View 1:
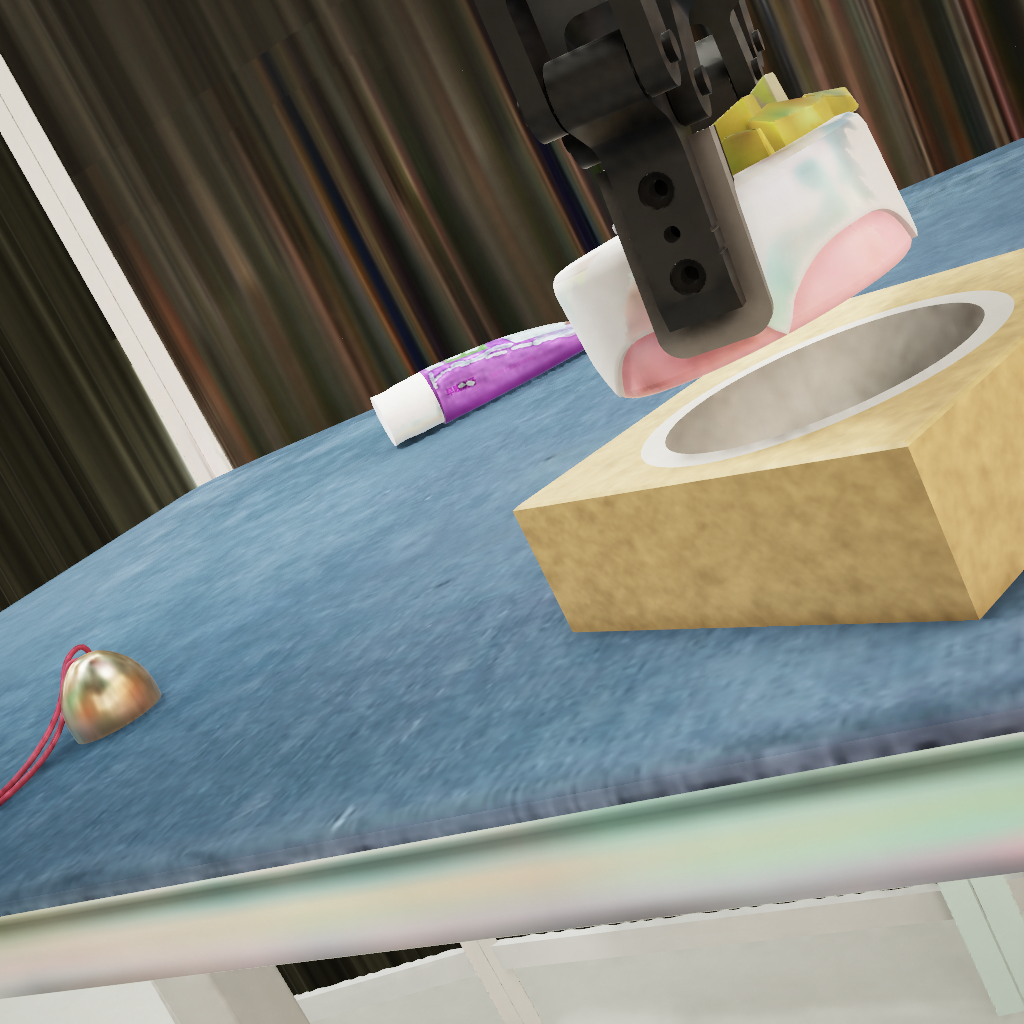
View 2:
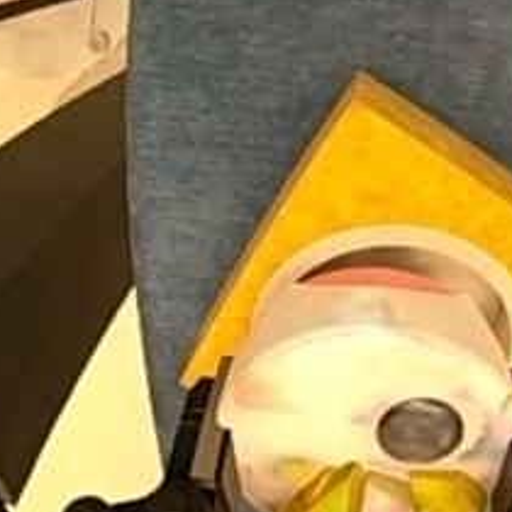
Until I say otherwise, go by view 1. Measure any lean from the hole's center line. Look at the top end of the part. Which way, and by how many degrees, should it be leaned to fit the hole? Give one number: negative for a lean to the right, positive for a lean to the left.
-4°
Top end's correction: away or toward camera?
toward
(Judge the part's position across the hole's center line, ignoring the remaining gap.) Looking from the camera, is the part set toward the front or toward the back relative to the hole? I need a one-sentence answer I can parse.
It is set toward the front.
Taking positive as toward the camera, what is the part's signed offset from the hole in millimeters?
+5 mm
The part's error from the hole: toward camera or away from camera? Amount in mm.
Toward camera, 5 mm.
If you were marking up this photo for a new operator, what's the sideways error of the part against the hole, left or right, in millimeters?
Left, 6 mm
